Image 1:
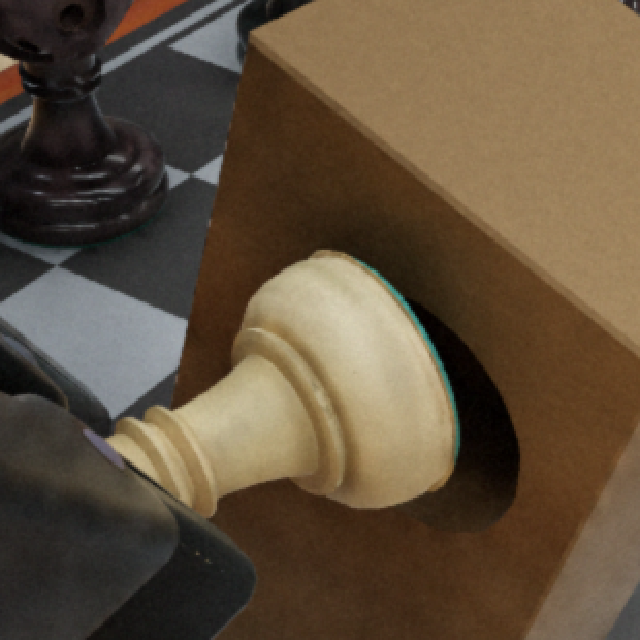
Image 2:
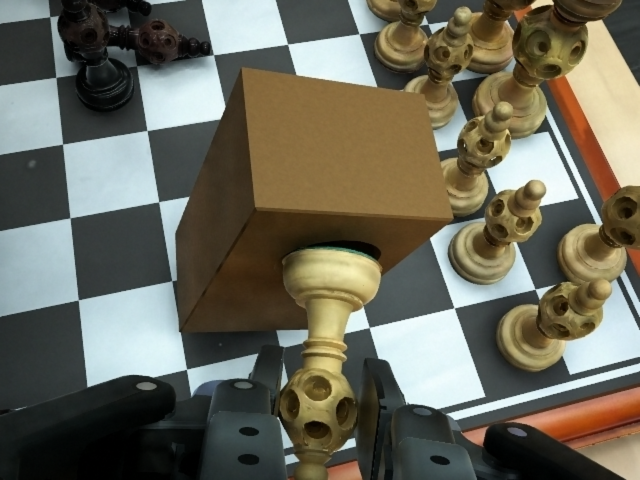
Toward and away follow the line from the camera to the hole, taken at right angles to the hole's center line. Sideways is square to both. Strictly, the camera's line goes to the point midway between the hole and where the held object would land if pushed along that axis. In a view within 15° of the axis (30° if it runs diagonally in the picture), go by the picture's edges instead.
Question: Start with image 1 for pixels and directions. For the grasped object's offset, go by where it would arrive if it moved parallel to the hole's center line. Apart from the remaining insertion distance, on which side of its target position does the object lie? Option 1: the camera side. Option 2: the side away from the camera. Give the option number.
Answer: 1
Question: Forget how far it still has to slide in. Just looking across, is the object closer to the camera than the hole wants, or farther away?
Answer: closer
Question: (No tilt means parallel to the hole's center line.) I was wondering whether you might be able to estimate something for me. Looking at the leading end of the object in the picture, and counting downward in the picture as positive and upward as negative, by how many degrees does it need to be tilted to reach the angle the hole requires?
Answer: -9°
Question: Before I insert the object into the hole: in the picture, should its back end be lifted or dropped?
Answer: Dropped
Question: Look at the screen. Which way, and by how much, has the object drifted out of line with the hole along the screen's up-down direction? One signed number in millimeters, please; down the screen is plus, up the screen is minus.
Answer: -5.4 mm
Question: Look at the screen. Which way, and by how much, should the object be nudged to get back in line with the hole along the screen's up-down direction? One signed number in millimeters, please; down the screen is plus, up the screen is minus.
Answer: +5.4 mm
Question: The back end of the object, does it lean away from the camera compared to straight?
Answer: Yes
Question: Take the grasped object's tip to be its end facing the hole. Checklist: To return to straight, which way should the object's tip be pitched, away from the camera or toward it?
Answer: The tip should be pitched 9° away from the camera.
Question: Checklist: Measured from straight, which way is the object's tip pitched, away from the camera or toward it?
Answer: The tip is pitched 9° toward the camera.
